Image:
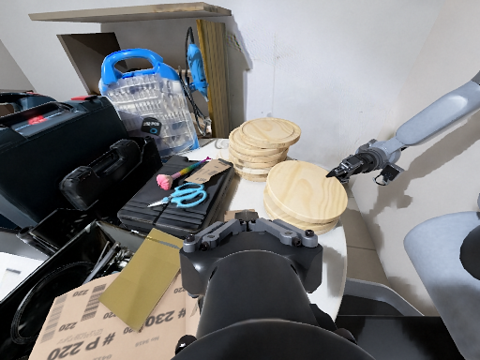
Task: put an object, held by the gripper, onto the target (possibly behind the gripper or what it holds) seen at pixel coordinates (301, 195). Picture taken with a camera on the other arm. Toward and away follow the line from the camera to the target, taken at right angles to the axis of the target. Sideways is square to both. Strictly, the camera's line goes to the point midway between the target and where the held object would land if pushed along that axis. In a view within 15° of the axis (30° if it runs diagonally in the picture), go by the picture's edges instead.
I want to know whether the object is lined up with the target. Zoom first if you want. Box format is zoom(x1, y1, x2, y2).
zoom(210, 130, 380, 300)
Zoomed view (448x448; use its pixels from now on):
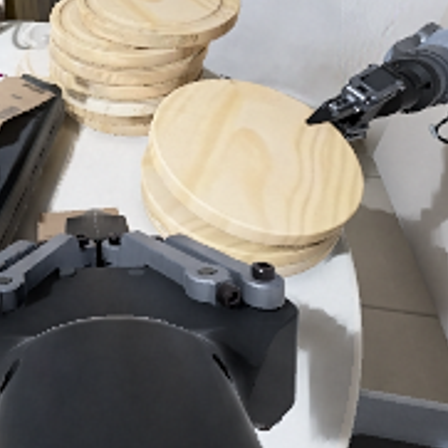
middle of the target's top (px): (240, 171)
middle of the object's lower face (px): (248, 157)
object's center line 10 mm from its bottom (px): (252, 150)
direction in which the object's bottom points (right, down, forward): [-0.11, 0.70, 0.70]

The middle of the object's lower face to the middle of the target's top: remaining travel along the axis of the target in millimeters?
Unclear from this far: probably 0 to 46 mm. A closer look would settle it.
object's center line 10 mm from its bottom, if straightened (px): (250, 150)
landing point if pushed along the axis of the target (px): (245, 171)

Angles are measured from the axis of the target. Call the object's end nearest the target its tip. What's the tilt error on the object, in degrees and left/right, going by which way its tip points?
9.3° left

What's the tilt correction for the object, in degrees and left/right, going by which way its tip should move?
9.3° right

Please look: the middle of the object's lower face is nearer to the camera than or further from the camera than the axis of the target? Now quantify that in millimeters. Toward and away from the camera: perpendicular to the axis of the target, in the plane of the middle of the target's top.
Unclear from this view: somewhere between 8.0 mm nearer and 9.0 mm further. A closer look or another angle would help.
